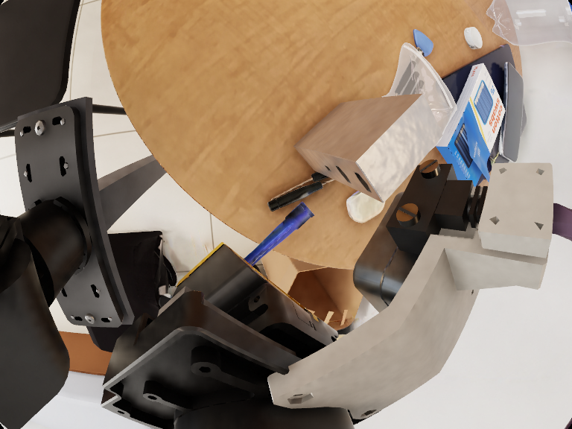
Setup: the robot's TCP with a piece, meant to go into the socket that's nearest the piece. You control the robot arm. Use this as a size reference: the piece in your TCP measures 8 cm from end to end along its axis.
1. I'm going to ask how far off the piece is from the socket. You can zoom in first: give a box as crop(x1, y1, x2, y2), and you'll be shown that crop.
crop(240, 140, 380, 280)
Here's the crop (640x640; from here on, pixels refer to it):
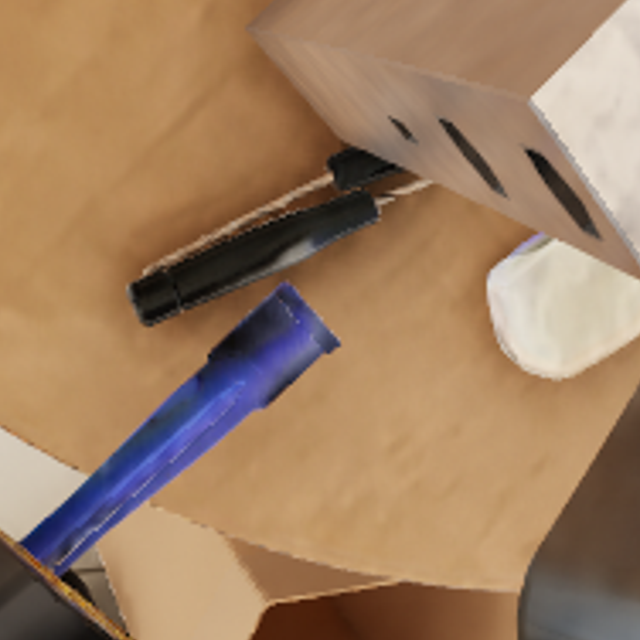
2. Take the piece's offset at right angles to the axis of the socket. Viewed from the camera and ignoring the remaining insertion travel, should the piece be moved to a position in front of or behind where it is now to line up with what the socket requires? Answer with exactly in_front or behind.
in_front
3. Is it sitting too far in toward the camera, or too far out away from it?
Too far out away from it
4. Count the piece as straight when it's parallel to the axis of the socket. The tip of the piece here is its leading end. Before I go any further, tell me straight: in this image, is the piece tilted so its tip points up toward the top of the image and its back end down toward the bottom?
No
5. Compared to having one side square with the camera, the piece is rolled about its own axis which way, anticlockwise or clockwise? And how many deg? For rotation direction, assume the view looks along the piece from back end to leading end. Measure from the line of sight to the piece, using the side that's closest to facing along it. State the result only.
clockwise, 28°
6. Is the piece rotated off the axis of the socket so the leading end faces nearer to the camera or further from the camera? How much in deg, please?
further, 1°
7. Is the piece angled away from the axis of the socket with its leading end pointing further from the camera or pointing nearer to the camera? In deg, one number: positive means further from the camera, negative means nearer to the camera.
1
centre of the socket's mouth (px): [474, 158]
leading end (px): [314, 311]
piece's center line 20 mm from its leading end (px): [199, 416]
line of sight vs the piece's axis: 87°
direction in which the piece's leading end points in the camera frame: [0.74, -0.68, -0.03]
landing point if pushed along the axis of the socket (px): [462, 164]
